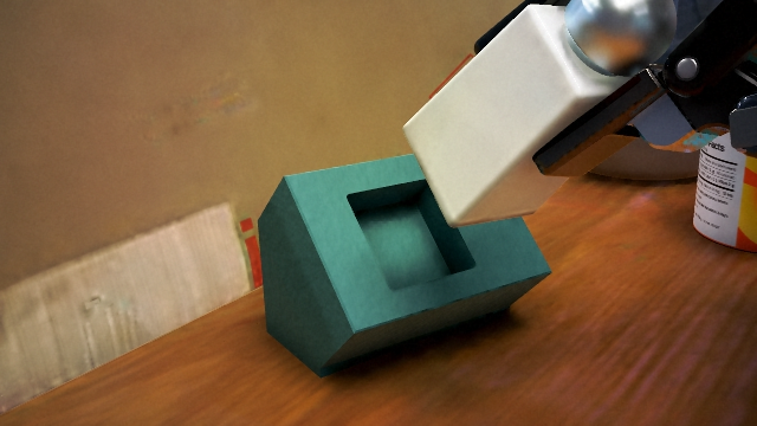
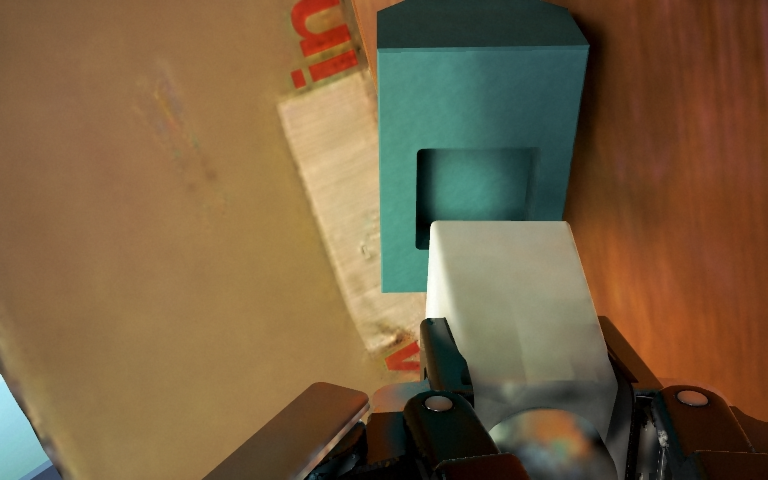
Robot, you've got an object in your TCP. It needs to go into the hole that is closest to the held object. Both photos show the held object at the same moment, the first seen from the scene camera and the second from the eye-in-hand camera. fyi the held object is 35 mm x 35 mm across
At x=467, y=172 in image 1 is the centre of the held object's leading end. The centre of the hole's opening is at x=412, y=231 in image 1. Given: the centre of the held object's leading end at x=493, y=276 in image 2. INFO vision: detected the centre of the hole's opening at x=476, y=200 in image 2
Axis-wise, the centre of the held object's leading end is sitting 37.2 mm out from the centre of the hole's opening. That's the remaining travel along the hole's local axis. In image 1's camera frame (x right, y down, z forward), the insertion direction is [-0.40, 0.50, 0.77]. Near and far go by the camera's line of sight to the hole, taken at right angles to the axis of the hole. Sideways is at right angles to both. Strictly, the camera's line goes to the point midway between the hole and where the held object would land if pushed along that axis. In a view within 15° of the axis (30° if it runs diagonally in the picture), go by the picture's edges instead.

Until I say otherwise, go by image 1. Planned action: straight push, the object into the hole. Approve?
No. Tilt the object's rear end 3 deg left and 4 deg toward the camera, pivoting on its leading end. Move the object 0.6 mm left. Then slide it straight in.
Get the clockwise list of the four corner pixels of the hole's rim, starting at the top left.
x=344, y=194, x=431, y=177, x=477, y=267, x=390, y=291
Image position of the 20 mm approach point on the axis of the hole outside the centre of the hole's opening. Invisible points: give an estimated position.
x=439, y=200
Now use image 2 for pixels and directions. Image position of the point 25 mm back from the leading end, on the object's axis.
x=509, y=336
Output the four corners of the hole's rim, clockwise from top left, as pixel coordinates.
x=416, y=148, x=542, y=146, x=529, y=248, x=415, y=249
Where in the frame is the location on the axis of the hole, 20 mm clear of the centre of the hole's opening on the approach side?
x=483, y=239
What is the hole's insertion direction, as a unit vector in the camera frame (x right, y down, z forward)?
[-0.01, -0.58, 0.81]
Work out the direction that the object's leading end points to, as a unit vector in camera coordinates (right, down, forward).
[-0.02, -0.52, 0.86]
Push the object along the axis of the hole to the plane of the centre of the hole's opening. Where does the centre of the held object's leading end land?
x=477, y=200
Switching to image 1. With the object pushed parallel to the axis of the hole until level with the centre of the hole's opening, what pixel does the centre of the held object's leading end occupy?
x=413, y=232
